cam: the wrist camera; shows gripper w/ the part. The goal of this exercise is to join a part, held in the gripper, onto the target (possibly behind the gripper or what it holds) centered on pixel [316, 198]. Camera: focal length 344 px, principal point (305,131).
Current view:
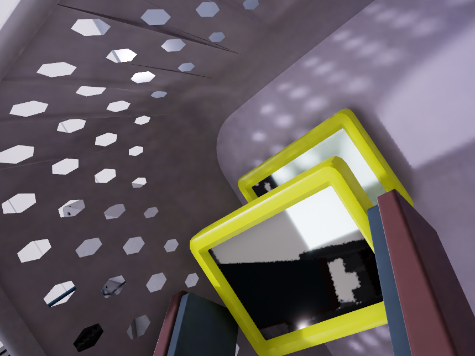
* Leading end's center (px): (302,258)
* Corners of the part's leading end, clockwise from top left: (198,230), (340,150), (430,292), (272,344)
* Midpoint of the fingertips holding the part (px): (291,255)
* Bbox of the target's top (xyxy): [232, 108, 416, 273]
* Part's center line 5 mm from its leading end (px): (296,269)
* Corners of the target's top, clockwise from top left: (232,183), (343,108), (416,215), (293,273)
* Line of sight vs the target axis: 29.4 deg
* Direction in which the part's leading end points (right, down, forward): [0.32, -0.22, 0.92]
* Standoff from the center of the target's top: 28.0 mm
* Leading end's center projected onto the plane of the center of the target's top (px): (329,214)
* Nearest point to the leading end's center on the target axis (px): (286,238)
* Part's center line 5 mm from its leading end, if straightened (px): (295,269)

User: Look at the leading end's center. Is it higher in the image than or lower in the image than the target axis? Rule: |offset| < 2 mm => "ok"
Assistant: Lower

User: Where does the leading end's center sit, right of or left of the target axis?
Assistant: Right

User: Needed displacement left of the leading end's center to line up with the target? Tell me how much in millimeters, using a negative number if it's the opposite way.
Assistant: 4.6

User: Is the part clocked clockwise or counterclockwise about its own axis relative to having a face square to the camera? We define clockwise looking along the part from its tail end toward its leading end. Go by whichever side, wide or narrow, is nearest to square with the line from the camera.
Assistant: Clockwise

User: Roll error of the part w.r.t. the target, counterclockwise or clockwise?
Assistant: Clockwise
